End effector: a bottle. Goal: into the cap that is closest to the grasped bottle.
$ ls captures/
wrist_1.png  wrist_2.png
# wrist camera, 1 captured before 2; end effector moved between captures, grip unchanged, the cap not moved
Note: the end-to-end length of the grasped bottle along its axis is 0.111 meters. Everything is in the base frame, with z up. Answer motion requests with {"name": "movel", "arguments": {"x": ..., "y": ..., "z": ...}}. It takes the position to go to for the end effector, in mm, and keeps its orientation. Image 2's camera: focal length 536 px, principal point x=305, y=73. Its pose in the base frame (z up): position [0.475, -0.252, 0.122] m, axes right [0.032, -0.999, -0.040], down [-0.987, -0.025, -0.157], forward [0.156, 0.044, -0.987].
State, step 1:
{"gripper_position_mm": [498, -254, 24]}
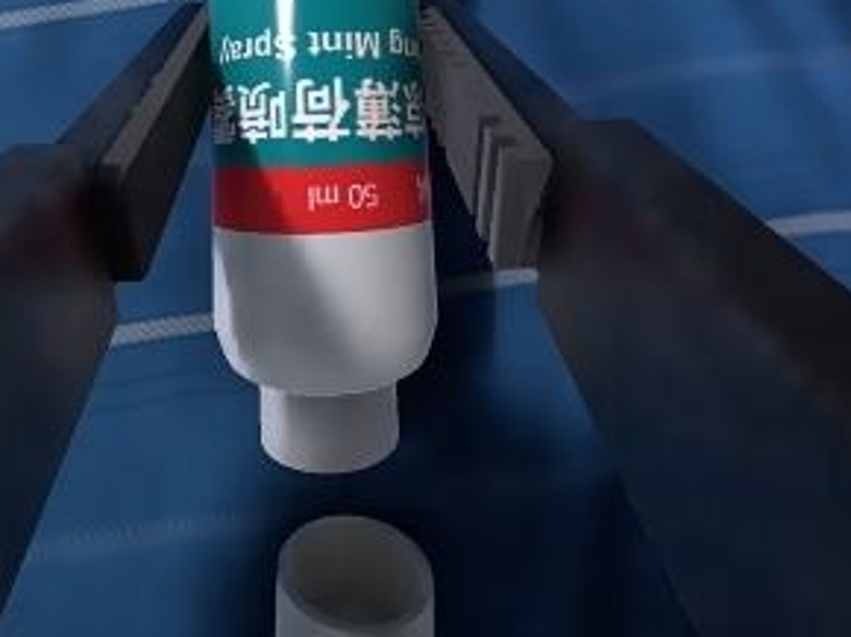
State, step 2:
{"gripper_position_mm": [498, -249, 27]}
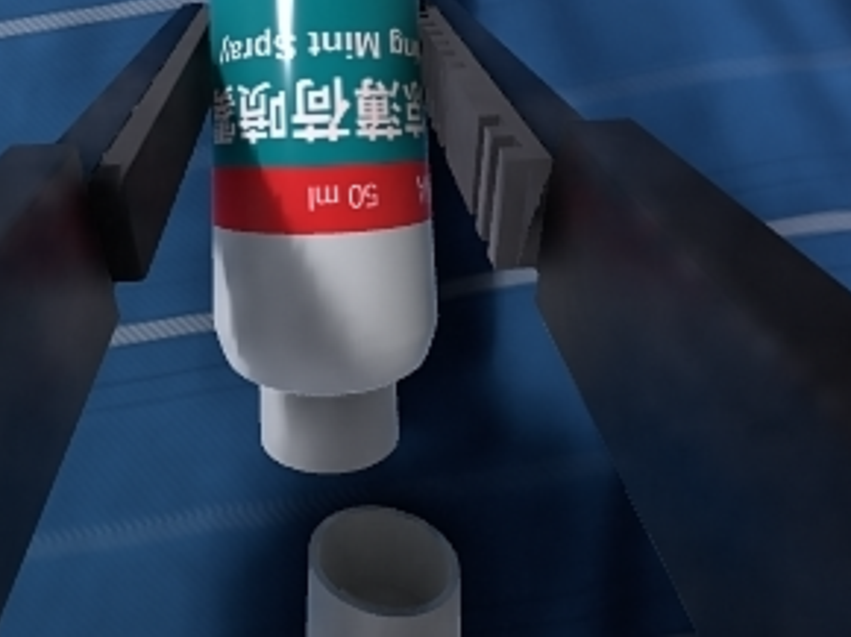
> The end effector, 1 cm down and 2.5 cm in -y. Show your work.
Now at [498, -249, 27]
Move by [0, -25, -10]
x: 498 + 0 = 498
y: -249 - 25 = -274
z: 27 - 10 = 17
Answer: {"name": "movel", "arguments": {"x": 498, "y": -274, "z": 17}}
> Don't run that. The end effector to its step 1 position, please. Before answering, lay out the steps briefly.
Now at [498, -249, 27]
Move by [0, -5, -3]
x: 498 + 0 = 498
y: -249 - 5 = -254
z: 27 - 3 = 24
Answer: {"name": "movel", "arguments": {"x": 498, "y": -254, "z": 24}}
